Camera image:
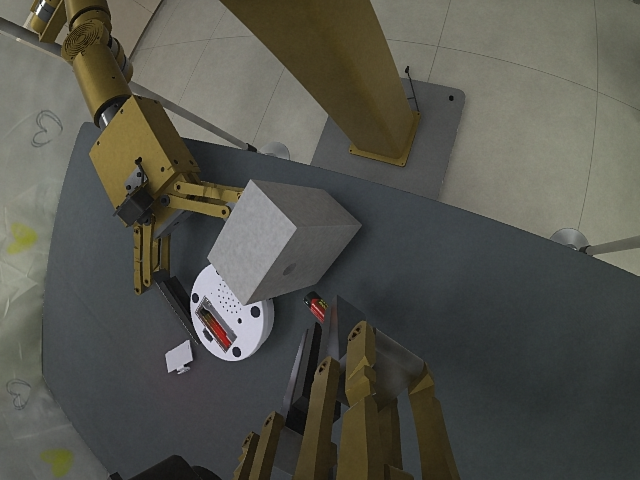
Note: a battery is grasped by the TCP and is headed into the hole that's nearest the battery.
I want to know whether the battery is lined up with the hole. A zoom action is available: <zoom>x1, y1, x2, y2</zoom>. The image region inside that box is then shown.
<zoom>250, 230, 350, 330</zoom>
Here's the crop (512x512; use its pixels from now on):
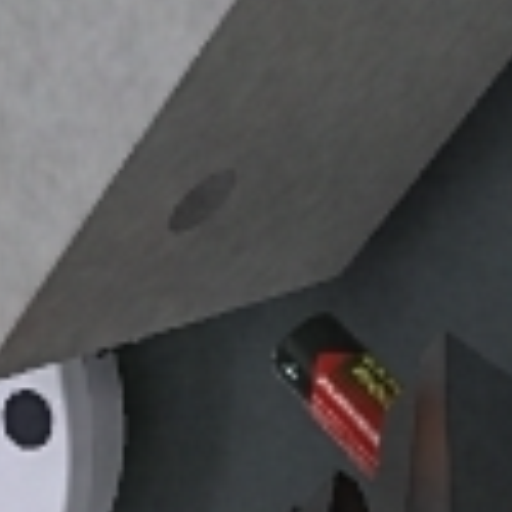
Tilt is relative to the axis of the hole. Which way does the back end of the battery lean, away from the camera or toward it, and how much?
Toward the camera, 10 degrees.
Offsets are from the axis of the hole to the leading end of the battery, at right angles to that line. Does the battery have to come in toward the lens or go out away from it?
in
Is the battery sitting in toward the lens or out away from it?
out
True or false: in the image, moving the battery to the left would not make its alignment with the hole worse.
False
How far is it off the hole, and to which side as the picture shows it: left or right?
2.2 mm to the left
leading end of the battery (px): (298, 335)
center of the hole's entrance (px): (202, 201)
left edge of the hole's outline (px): (169, 231)
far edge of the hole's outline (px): (213, 213)
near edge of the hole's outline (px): (192, 189)
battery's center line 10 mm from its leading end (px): (349, 391)
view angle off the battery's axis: 65 degrees
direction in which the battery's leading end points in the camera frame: [-0.63, -0.59, 0.50]
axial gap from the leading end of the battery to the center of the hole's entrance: 20.1 mm
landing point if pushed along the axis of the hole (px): (196, 221)
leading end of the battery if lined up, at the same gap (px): (307, 317)
